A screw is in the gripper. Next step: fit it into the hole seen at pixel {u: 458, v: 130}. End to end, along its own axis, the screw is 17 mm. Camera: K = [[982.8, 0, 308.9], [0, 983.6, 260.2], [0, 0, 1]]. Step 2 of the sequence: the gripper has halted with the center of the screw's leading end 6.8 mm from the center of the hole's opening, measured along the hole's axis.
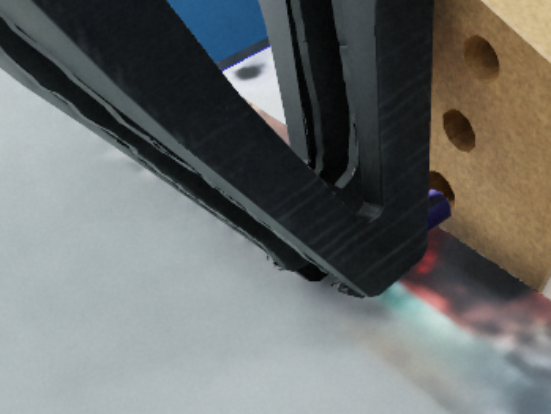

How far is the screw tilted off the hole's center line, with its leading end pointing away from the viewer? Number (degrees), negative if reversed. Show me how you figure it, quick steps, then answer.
If it were straight, the screw would be seen about 60° from end-on
It's seen about 61° from end-on
Its tail end leans 61 - 60 = 1° away from the viewer, so its leading end points toward the viewer
Final answer: -1
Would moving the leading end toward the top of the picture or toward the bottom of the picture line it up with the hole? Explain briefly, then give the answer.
Leading end at (441, 202), hole at (458, 130)
Gap along the axis ≈ 6.8 mm
Pushed straight in, it lands at (476, 181)
Its miss has a component of 52.7 px toward the bottom of the picture
Scale that way ≈ 6.89 px/mm
Offset = 52.7 / 6.89 = 7.6 mm
Final answer: up
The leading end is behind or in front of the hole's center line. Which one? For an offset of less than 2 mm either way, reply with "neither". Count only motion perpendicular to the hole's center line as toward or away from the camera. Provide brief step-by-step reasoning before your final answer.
Leading end at (441, 202), hole at (458, 130)
Gap along the axis ≈ 6.8 mm
Pushed straight in, it lands at (476, 181)
Its miss has a component of 10.7 px away from the viewer
Scale that way ≈ 3.75 px/mm
Offset = 10.7 / 3.75 = 2.9 mm
Final answer: behind
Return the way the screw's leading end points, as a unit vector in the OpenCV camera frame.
[0.79, -0.50, 0.35]
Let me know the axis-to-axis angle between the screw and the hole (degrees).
1°
